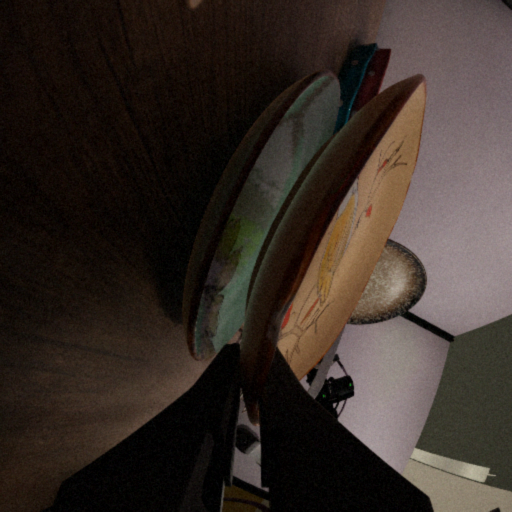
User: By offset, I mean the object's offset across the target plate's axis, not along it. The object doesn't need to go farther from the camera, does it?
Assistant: Yes, it does.

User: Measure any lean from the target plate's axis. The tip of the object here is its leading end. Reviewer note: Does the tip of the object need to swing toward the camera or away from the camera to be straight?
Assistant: The tip needs to swing 16° toward the camera.

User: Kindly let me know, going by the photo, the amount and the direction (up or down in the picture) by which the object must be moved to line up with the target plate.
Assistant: Down, 1.4 mm

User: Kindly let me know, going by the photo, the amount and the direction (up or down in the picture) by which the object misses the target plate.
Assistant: Up, 1.4 mm

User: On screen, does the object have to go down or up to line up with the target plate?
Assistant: Down
